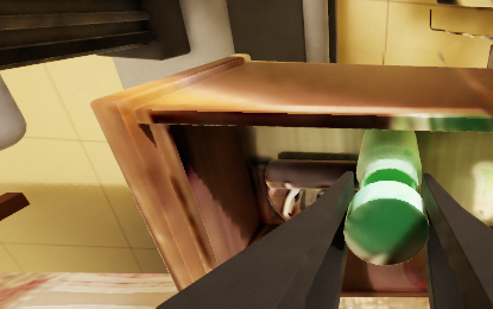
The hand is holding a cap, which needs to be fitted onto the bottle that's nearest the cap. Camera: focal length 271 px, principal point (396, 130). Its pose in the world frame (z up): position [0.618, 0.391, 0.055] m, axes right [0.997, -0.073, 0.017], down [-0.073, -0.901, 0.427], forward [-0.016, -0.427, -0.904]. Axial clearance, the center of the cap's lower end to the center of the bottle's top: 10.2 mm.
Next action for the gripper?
Swing the cap's back end 4 degrees farther from the camera, pivoting on its leading end. Move the cap 1 mm right and 2 mm closer to the camera. Then guide it straight on.

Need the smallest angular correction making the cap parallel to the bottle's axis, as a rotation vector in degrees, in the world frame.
[4, -1, 0]

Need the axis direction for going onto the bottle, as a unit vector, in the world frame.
[0.00, 0.00, -1.00]

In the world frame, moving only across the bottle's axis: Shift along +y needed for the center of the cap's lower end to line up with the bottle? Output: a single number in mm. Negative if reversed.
2

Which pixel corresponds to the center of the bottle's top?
(388, 192)

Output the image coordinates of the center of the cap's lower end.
(387, 213)

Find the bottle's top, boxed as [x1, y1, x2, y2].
[358, 166, 419, 215]

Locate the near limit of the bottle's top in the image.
(389, 166)

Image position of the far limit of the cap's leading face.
(386, 243)

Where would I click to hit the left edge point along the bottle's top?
(358, 191)

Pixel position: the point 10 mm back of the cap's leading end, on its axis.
(386, 232)

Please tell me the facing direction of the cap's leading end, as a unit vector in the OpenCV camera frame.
[-0.03, -0.36, 0.93]

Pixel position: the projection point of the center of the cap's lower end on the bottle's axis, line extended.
(388, 209)

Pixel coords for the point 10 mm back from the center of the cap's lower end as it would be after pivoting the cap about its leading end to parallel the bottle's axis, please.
(386, 233)

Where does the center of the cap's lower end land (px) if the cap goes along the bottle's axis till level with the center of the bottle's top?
(387, 196)

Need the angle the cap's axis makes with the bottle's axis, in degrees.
4
